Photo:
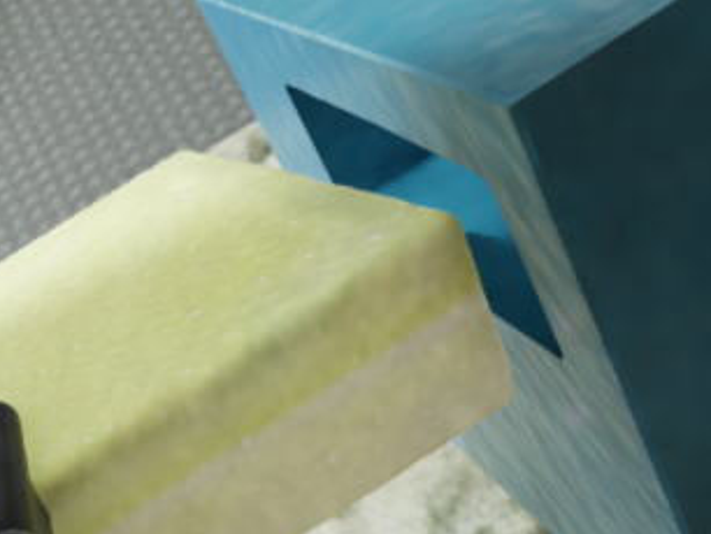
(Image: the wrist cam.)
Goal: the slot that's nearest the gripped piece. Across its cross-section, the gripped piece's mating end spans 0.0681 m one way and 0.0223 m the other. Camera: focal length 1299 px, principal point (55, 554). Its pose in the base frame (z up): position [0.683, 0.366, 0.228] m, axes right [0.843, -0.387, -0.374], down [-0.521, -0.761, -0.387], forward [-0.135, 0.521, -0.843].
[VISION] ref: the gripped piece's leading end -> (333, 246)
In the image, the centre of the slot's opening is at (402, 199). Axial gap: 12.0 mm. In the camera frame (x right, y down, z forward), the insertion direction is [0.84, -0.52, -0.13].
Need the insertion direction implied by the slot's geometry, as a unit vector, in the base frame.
[1.00, 0.00, 0.00]
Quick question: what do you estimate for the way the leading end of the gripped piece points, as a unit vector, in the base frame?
[0.98, 0.11, -0.16]
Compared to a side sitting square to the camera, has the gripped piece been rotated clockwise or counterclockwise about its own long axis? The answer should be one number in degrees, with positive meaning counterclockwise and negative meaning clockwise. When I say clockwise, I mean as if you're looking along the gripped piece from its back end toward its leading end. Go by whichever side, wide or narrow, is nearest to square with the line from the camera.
-23
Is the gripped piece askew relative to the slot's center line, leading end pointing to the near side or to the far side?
Far side
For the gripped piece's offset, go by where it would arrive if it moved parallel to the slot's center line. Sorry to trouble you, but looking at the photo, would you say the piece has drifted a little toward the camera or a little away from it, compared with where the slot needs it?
toward
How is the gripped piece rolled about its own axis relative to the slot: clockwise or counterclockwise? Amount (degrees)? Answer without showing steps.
Clockwise, 1°
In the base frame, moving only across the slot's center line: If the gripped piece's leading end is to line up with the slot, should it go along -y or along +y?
+y
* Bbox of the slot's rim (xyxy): [281, 79, 566, 363]
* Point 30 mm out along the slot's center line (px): (200, 327)
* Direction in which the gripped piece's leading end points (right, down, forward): [0.84, -0.53, 0.07]
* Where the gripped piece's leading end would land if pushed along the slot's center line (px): (420, 191)
